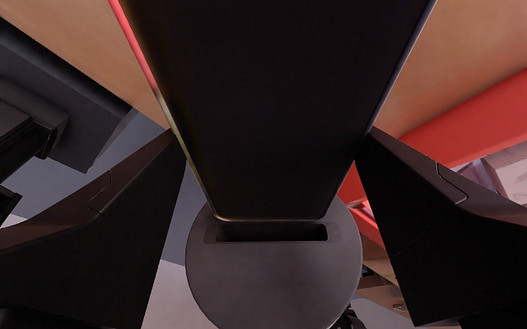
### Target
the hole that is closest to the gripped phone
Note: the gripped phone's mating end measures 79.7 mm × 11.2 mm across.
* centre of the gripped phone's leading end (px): x=269, y=215
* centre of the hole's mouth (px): x=270, y=232
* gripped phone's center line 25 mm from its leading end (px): x=269, y=199
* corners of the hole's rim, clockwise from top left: x=218, y=225, x=325, y=223, x=328, y=240, x=214, y=242
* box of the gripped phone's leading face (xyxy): [225, 209, 315, 222]
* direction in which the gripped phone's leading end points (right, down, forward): [0.02, 0.61, 0.79]
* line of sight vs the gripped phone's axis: 23.9°
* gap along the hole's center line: 4 mm
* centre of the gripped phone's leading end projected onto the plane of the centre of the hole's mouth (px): x=270, y=218
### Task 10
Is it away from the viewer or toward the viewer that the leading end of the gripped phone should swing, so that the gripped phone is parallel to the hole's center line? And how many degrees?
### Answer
7.3° toward
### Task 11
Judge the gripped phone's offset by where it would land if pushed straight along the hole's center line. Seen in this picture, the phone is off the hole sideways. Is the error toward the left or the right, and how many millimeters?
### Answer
Toward the right, 2 mm
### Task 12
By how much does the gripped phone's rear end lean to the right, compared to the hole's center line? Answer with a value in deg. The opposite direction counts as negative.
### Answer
4.1
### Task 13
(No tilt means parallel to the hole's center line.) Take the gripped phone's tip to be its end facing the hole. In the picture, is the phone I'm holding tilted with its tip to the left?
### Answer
Yes
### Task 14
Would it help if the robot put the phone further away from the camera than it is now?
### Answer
No
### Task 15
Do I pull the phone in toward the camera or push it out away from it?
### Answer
Pull it in toward the camera, 11 mm.
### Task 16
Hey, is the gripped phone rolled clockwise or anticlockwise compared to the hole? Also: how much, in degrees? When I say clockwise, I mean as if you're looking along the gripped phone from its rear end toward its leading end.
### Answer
1.4° anticlockwise
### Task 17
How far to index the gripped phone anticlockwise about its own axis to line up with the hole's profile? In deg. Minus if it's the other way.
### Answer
-1.4
